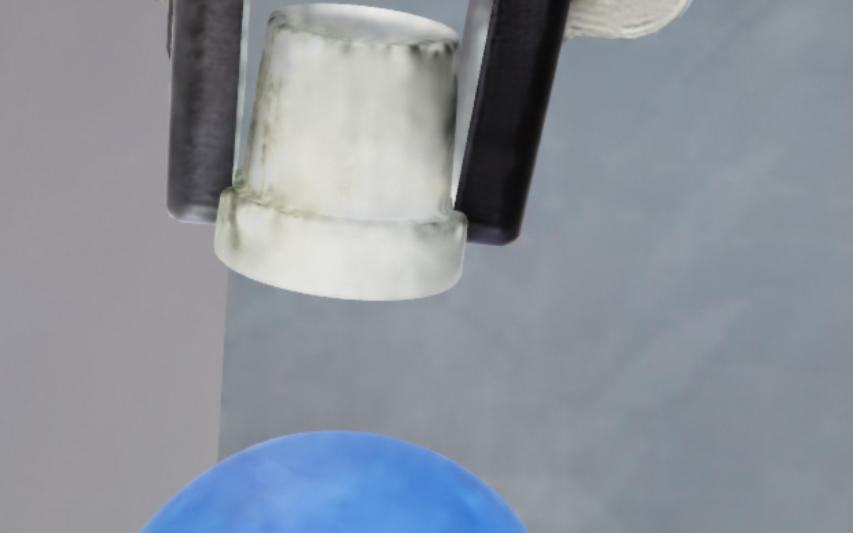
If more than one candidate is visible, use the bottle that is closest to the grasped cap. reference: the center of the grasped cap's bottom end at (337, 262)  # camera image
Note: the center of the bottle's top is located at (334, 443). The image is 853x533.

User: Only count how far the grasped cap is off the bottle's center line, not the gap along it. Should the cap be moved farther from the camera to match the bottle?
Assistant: Yes
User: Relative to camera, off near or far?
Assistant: Near
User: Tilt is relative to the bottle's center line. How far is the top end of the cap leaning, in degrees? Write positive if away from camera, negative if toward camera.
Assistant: -2.0°
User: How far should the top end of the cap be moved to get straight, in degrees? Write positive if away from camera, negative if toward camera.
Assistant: +2.0°
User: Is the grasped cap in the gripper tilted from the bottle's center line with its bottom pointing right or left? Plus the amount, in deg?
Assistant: 3.1° left
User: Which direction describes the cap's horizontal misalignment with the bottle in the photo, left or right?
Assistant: Left
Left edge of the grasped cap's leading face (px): (213, 248)
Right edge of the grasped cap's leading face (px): (461, 276)
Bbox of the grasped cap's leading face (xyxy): [213, 226, 461, 301]
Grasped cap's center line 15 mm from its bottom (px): (354, 120)
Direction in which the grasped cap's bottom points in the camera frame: [-0.12, 0.94, 0.31]
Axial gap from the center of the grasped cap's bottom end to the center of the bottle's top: 22 mm
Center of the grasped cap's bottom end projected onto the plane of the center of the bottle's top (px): (325, 464)
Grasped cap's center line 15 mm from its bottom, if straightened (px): (346, 118)
